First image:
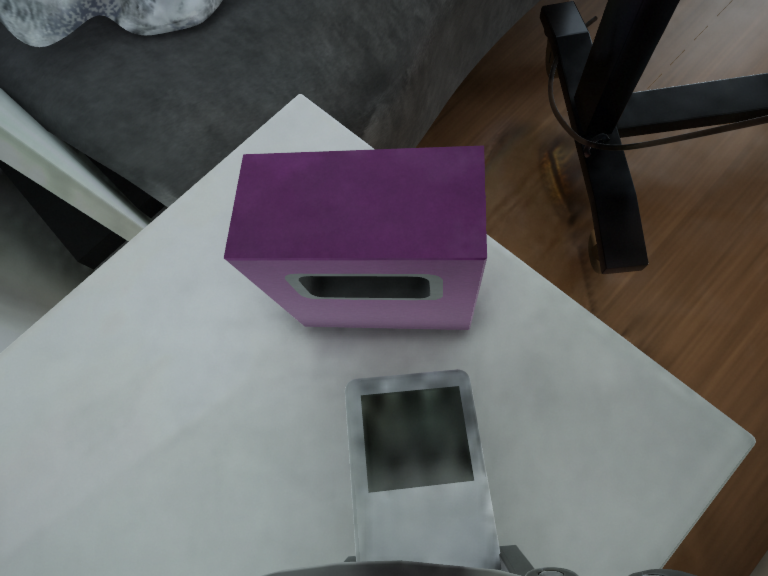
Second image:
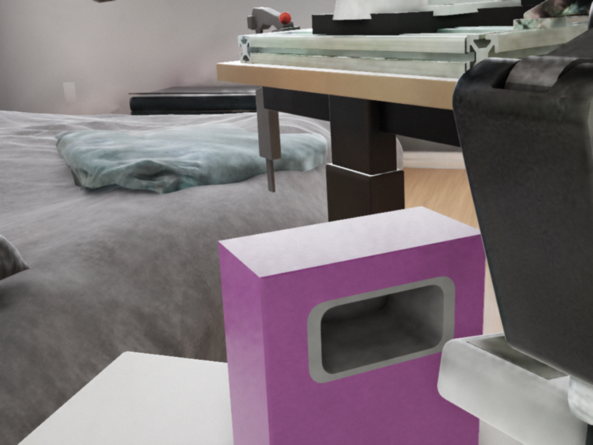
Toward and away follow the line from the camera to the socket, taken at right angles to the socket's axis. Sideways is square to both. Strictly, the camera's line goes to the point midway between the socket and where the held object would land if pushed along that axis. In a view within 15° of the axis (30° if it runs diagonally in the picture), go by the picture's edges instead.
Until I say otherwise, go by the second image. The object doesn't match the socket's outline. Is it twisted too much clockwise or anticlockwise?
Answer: clockwise
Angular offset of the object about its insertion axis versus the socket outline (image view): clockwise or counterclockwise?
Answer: clockwise
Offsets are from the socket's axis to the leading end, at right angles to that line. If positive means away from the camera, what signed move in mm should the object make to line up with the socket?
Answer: -12.0 mm
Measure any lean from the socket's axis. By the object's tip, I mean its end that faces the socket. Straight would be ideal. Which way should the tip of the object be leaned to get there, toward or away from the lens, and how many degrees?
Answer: Away from the lens, 6.1°
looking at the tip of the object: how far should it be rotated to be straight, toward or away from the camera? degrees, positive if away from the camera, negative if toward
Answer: +6.1°
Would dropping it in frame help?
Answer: Yes
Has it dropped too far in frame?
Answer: No
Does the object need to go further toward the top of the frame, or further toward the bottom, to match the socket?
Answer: Further toward the bottom
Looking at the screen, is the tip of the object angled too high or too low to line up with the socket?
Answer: Too low
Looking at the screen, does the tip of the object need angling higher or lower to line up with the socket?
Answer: Higher
